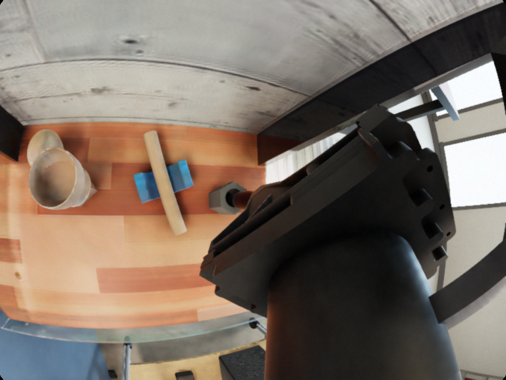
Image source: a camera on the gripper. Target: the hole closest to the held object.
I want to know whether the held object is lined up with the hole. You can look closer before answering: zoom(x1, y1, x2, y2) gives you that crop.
zoom(180, 150, 280, 250)
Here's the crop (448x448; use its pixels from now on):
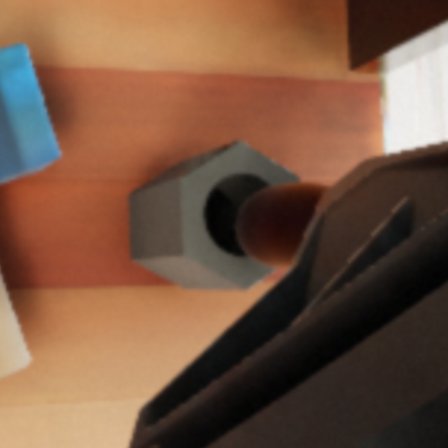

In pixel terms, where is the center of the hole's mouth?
(243, 214)

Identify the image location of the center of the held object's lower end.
(268, 227)

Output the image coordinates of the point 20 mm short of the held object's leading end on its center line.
(303, 225)

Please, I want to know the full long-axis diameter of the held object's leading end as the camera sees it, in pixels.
74 px

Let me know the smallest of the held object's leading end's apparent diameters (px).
68 px

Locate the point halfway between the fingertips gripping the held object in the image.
(385, 208)

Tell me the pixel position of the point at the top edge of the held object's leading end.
(263, 190)

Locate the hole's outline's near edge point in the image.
(204, 220)

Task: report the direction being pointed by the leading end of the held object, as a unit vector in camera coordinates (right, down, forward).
[-0.43, 0.06, 0.90]

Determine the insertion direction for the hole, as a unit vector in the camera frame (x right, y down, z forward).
[-0.45, 0.10, 0.88]

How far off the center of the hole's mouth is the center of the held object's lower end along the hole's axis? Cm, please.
0.34 cm

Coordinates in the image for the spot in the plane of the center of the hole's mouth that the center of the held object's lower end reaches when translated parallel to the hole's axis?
(262, 228)

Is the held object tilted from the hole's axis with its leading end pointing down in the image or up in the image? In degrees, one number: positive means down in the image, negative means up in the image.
-2

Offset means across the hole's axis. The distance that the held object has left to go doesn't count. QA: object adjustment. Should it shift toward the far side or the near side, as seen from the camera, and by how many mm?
Near side, 4.3 mm

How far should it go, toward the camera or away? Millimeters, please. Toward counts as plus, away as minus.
+4.3 mm
